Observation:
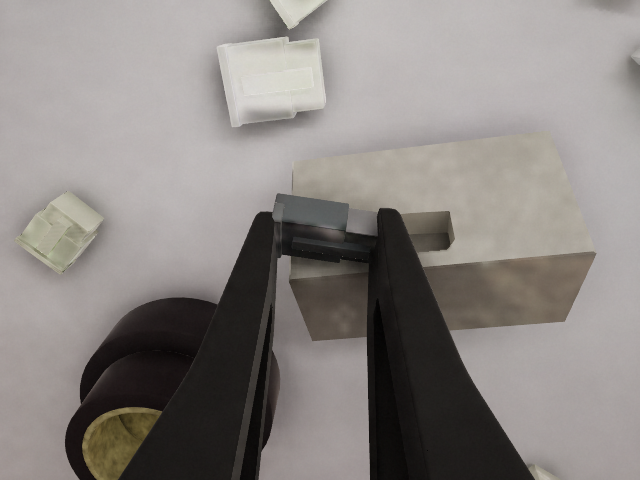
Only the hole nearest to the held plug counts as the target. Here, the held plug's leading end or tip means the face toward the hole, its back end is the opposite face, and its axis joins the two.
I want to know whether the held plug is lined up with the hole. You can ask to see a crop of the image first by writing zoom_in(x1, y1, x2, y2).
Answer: zoom_in(190, 40, 570, 420)
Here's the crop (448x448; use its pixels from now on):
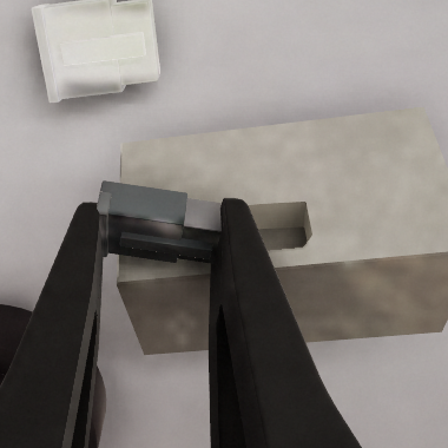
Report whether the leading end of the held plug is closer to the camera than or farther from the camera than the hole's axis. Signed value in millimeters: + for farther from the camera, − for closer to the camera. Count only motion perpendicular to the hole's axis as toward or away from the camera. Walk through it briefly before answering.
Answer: Leading end at (157, 248), hole at (242, 228)
Gap along the axis ≈ 3.5 mm
Pushed straight in, it lands at (160, 260)
Its miss has a component of 17.3 px closer to the camera
Scale that way ≈ 4.85 px/mm
Offset = 17.3 / 4.85 = 3.6 mm
Answer: -3.6
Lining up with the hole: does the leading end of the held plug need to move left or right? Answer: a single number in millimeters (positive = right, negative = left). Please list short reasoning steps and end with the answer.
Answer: Leading end at (157, 248), hole at (242, 228)
Gap along the axis ≈ 3.5 mm
Pushed straight in, it lands at (160, 260)
Its miss has a component of 86.1 px left
Scale that way ≈ 5.94 px/mm
Offset = 86.1 / 5.94 = 14.5 mm
Answer: 14.5
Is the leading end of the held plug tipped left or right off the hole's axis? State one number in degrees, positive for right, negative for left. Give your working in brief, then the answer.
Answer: Leading end at (157, 248)
10 mm back along its center line: (162, 213)
If it were straight, that would be at (147, 210)
The difference has a component of 14.1 px right
At about 6.64 px/mm, that's 14.1 / 6.64 = 2.1 mm
Its back end leans asin(2.1 / 10) = 12° that way, so its leading end points left
Answer: -12
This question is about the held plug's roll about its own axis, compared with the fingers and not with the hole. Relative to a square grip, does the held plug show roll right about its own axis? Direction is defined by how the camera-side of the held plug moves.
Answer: No
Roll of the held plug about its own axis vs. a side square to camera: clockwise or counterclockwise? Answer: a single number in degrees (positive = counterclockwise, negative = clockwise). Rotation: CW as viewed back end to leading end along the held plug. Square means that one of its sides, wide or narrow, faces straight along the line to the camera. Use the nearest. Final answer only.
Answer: -1
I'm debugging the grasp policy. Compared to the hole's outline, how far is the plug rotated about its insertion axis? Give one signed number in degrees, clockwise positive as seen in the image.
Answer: 9°
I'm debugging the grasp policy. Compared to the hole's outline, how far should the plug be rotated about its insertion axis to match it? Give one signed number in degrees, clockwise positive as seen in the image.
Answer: -9°
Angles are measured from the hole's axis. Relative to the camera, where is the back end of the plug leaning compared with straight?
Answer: Toward the camera
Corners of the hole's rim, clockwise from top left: (176, 212), (305, 199), (314, 246), (178, 259)
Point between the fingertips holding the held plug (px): (159, 217)
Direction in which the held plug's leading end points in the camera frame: [-0.06, 0.53, 0.85]
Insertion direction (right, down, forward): [0.16, 0.58, 0.80]
